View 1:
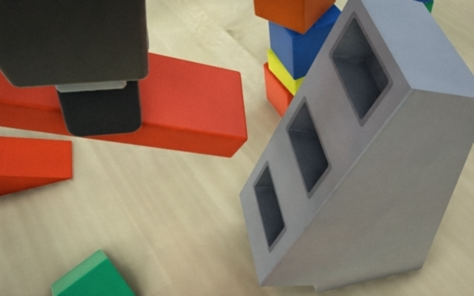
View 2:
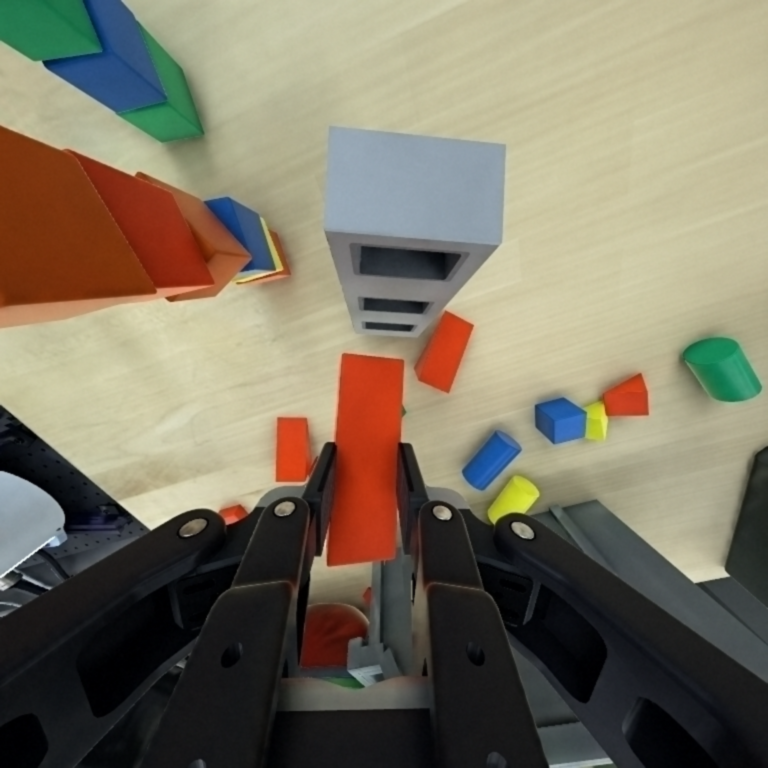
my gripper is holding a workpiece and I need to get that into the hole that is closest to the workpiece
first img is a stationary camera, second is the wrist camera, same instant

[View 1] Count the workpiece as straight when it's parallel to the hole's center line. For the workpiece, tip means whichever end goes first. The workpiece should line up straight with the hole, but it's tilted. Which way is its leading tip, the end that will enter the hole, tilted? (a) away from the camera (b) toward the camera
a
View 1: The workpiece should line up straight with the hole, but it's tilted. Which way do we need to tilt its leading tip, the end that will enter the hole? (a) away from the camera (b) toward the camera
b
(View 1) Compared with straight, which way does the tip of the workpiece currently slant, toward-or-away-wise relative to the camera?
Away from the camera
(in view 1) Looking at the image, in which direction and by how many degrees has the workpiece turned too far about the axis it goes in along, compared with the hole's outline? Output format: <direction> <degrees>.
clockwise 12
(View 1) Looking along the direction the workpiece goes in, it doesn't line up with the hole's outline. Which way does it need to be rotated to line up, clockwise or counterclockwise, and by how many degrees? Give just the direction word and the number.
counterclockwise 12
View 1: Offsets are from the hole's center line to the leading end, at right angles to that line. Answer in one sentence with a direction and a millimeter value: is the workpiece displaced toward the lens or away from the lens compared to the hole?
It is displaced 5.4 mm away from the lens.
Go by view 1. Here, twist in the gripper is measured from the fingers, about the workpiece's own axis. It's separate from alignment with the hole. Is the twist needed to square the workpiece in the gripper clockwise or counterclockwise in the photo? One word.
counterclockwise
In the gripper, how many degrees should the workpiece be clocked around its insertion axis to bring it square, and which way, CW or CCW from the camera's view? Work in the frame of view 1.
12° CCW
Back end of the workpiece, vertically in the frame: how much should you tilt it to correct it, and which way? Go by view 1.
3°, down
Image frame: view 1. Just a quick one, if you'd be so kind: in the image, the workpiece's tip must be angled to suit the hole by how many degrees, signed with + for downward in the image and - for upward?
-3°
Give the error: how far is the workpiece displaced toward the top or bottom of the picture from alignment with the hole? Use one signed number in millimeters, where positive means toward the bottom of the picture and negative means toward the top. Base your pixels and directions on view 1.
-9.1 mm
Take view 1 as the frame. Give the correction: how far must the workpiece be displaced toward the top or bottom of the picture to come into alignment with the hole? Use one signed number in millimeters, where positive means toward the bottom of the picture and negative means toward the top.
+9.1 mm
